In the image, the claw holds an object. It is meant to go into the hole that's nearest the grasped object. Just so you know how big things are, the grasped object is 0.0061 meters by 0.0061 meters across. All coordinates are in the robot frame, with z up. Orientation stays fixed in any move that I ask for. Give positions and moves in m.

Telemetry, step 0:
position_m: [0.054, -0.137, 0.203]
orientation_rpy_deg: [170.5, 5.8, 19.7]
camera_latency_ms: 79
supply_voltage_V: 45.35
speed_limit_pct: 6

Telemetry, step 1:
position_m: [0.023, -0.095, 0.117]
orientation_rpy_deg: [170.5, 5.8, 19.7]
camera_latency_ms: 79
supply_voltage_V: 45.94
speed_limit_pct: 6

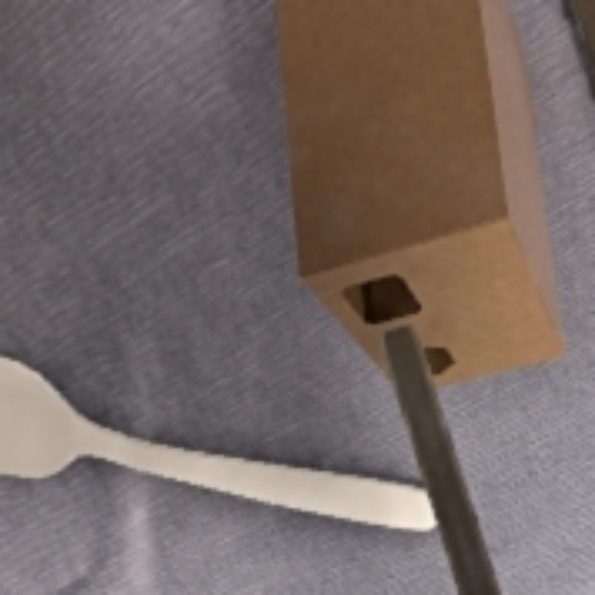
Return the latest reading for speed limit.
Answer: 6%
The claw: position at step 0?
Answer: [0.054, -0.137, 0.203]
